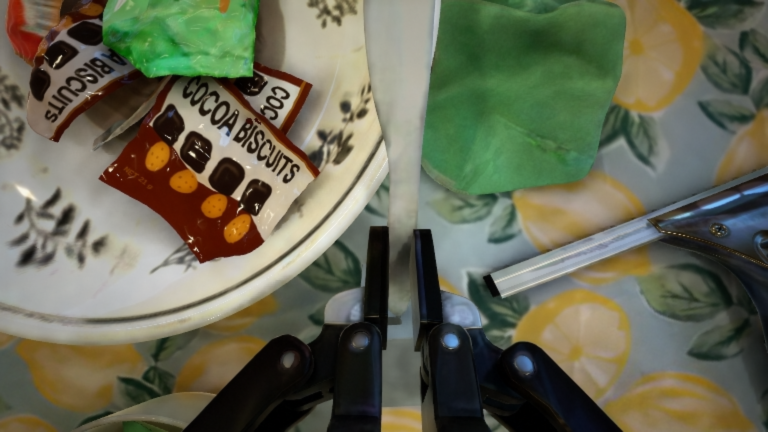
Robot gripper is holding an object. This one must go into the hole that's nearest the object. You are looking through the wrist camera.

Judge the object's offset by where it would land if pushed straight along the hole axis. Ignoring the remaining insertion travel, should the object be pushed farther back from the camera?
No.

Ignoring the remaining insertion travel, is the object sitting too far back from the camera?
Yes.

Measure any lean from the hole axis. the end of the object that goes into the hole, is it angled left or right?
left

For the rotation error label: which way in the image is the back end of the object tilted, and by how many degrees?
Right, 3°

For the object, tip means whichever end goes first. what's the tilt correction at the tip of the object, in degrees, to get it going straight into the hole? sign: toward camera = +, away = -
+10°

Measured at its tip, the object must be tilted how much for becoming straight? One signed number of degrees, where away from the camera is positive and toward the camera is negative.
-10°

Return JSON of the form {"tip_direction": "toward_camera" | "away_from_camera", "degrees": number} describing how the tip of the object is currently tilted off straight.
{"tip_direction": "away_from_camera", "degrees": 10}

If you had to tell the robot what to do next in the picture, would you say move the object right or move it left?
I'd say move it left.

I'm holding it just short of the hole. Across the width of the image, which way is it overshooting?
To the right.
